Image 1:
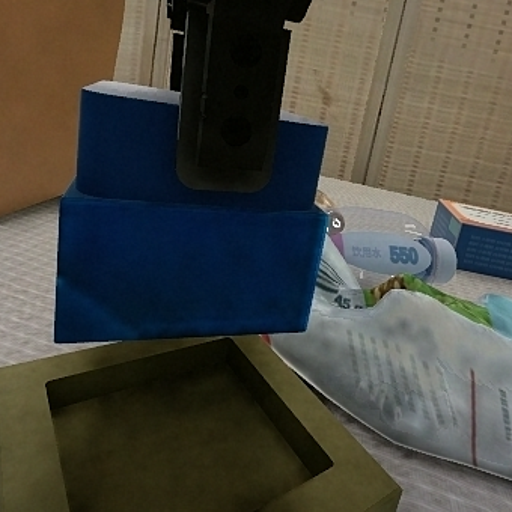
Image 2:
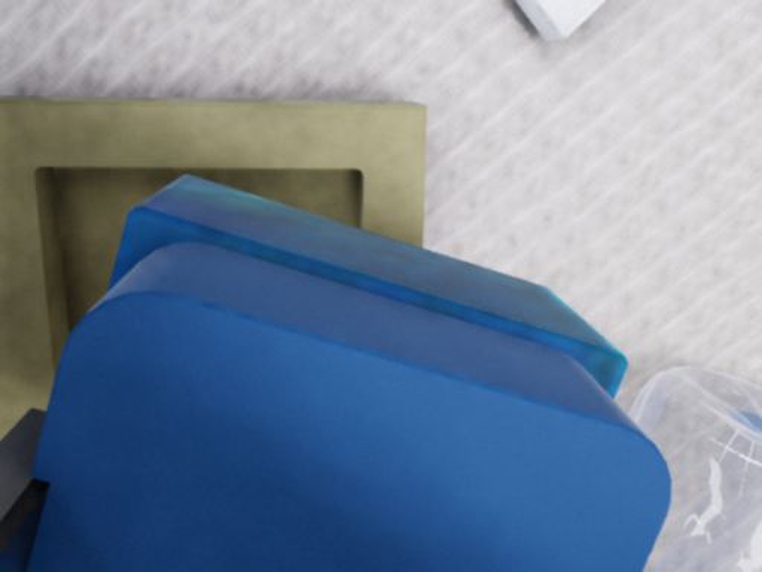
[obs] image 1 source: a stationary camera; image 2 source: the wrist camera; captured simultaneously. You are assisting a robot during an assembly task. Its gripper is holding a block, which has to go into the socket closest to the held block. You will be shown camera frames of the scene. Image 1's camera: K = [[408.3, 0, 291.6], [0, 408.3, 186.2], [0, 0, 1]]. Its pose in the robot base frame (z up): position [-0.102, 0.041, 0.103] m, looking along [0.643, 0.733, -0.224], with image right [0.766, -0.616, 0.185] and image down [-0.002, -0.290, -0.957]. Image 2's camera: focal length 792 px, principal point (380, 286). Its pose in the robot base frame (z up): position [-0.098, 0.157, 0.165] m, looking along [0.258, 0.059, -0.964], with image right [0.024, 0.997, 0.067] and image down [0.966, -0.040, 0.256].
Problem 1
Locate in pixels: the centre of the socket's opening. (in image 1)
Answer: (184, 421)
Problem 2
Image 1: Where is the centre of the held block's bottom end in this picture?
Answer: (183, 278)
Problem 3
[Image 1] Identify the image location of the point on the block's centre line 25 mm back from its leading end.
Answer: (192, 207)
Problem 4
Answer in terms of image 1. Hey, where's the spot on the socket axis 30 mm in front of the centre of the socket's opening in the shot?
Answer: (197, 334)
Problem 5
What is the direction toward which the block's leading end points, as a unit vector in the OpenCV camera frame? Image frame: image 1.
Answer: [-0.17, 0.96, 0.23]
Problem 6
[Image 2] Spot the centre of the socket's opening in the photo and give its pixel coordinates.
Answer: (207, 323)
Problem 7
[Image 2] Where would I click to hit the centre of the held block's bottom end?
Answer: (315, 408)
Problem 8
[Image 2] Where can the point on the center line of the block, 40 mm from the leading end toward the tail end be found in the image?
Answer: (314, 536)
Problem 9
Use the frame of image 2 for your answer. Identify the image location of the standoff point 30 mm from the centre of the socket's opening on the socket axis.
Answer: (183, 374)
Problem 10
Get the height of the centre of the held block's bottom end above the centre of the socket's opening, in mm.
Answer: 35.1 mm
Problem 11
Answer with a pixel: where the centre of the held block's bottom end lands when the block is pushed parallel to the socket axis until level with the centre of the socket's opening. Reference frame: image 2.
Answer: (317, 342)
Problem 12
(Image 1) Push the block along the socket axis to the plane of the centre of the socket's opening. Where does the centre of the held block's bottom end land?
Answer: (171, 369)
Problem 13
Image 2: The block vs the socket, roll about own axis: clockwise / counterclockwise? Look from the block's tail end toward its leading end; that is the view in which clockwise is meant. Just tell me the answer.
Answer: Clockwise
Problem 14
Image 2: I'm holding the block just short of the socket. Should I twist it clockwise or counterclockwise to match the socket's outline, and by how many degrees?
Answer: Counterclockwise, 18 degrees.
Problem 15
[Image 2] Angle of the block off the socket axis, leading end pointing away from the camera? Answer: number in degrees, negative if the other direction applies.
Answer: 1
